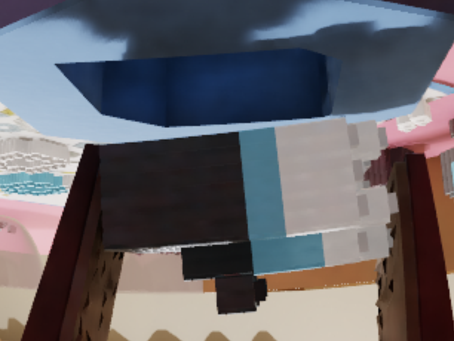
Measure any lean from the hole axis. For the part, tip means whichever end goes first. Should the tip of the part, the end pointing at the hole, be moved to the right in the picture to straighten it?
Yes
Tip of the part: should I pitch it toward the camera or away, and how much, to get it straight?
Away, 3°
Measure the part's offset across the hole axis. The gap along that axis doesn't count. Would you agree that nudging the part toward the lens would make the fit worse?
No
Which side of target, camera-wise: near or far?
Far.
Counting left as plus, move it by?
7.1 mm
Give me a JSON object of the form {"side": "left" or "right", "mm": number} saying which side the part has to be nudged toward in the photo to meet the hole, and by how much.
{"side": "left", "mm": 7.1}
